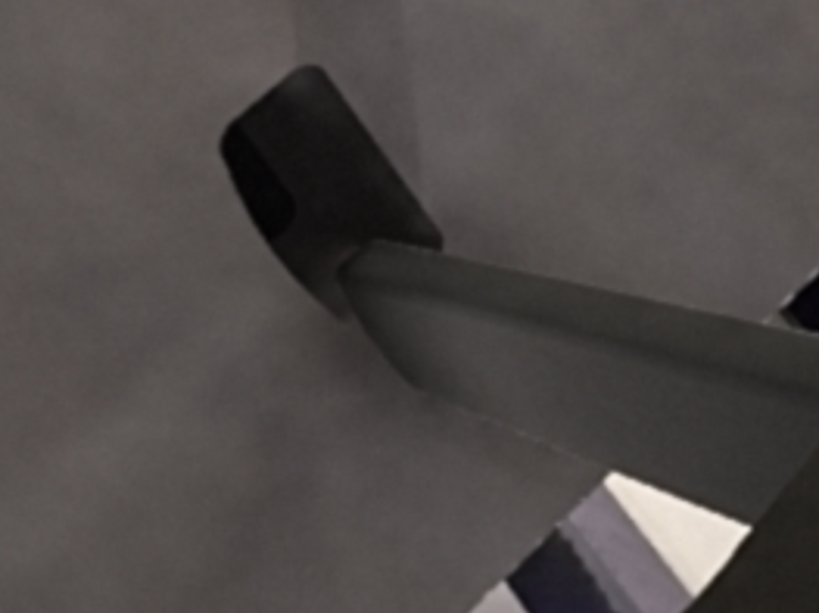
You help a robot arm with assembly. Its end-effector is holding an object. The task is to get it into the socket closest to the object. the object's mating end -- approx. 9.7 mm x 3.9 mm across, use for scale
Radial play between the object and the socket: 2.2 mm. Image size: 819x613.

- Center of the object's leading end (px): (384, 313)
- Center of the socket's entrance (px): (327, 201)
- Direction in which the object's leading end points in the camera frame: [-0.45, 0.05, 0.89]
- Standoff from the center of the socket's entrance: 0.14 cm
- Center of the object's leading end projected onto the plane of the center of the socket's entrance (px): (375, 309)
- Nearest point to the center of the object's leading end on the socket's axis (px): (337, 203)
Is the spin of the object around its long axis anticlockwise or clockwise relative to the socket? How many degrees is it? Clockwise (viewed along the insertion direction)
1.2° clockwise
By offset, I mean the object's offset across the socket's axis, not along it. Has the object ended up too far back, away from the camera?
Yes
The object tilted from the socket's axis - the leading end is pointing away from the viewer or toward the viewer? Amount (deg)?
1.2° away
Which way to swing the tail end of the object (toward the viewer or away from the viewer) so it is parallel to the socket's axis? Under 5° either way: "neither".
neither
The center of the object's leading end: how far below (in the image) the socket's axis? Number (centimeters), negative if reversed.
0.50
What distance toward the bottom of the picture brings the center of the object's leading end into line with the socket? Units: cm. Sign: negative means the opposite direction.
-0.50
